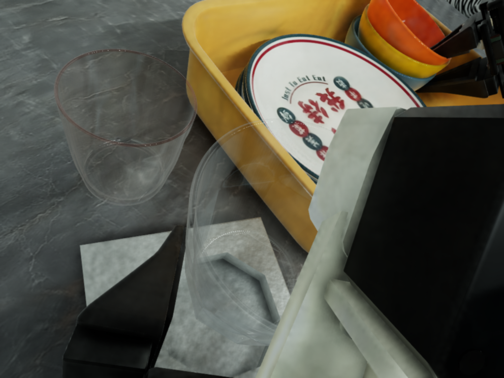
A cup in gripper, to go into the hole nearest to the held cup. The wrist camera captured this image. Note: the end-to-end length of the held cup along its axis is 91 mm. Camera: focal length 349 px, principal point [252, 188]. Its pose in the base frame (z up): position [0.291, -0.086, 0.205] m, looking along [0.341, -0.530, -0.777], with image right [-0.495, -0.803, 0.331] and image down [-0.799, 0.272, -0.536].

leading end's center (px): [241, 282]
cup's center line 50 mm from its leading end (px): [271, 252]
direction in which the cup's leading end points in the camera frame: [-0.29, 0.49, 0.82]
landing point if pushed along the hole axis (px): [235, 288]
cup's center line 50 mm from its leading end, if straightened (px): [275, 246]
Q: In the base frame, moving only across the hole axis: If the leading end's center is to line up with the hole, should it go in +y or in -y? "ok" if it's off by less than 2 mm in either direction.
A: +y
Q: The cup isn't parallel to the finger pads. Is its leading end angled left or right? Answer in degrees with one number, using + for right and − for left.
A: 0
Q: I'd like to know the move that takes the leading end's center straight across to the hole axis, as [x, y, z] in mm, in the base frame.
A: [-7.3, 13.5, 0.0]
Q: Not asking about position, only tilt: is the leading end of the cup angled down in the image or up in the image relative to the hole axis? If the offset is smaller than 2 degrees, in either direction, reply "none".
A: up
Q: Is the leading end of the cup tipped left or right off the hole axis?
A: right
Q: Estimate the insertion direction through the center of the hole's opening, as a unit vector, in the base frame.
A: [0.00, 0.00, -1.00]
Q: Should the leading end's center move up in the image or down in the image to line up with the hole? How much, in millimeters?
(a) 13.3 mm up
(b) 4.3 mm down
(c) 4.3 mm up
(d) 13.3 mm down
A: d
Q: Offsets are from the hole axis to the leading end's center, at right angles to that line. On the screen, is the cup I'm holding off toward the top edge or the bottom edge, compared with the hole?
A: top
